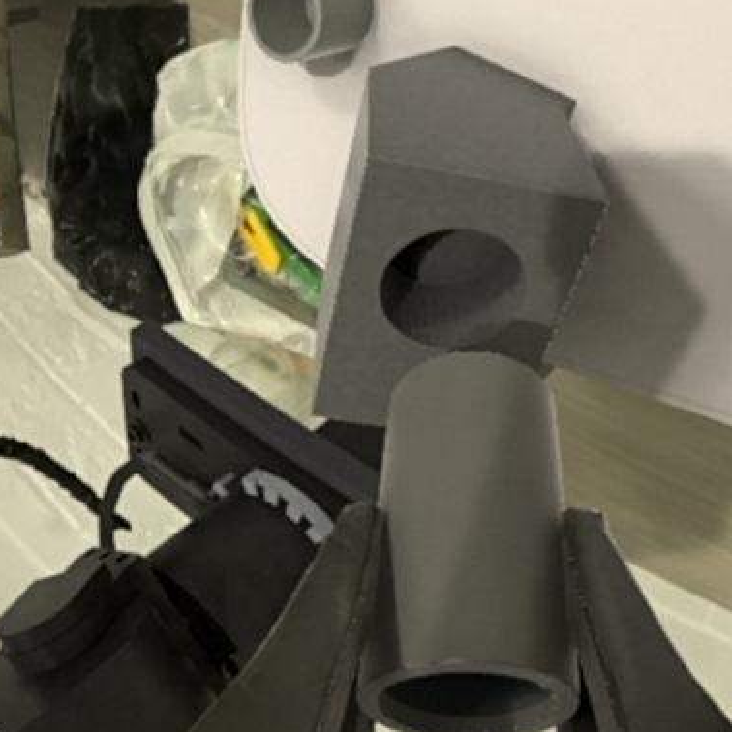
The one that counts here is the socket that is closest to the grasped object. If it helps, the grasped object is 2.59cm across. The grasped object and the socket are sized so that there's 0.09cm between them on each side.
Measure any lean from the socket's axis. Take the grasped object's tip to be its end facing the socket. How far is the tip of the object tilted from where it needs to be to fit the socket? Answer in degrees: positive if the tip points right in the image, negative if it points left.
+7°

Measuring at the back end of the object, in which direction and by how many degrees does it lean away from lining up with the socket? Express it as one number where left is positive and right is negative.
+7°

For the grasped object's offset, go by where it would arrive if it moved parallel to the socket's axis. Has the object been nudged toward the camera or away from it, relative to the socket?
Away from it

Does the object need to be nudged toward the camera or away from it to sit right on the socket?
Toward it

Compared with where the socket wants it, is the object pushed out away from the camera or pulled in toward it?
Pushed out
